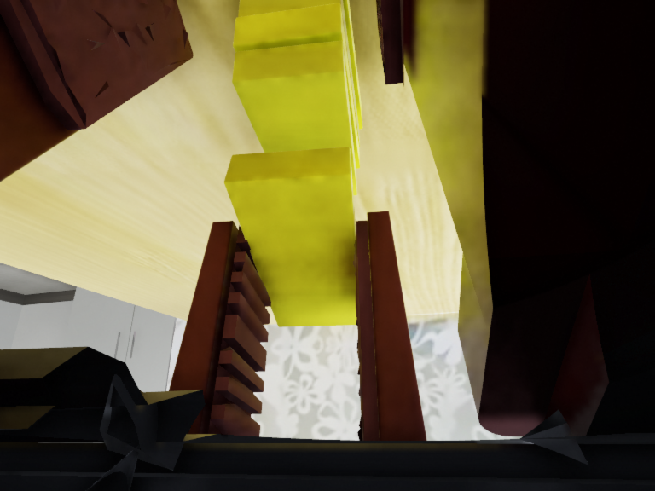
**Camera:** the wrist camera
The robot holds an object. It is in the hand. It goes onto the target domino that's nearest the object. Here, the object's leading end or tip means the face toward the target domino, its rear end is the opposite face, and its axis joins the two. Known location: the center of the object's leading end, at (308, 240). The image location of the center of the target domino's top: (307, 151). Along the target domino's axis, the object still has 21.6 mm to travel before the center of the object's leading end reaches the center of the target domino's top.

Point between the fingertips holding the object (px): (307, 251)
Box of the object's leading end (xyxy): [231, 145, 360, 301]
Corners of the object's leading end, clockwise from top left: (231, 153), (350, 145), (360, 299), (281, 301)
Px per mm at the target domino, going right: 4.4
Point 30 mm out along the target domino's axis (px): (306, 277)
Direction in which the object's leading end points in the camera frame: [0.03, -0.75, 0.66]
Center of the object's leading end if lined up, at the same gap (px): (306, 239)
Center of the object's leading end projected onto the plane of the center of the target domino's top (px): (309, 152)
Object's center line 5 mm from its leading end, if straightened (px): (308, 262)
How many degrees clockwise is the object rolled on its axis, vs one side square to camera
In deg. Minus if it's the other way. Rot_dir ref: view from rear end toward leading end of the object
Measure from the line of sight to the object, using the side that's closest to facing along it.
-11
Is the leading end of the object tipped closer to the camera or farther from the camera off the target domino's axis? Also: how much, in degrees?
20° farther
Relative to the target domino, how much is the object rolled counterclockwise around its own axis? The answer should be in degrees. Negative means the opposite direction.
-1
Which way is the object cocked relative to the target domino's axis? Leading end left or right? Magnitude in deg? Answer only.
3° right
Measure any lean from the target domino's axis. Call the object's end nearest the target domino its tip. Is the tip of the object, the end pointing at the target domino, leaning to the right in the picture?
Yes
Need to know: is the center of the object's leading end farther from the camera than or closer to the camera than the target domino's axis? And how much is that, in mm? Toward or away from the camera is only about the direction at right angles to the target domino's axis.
1 mm farther
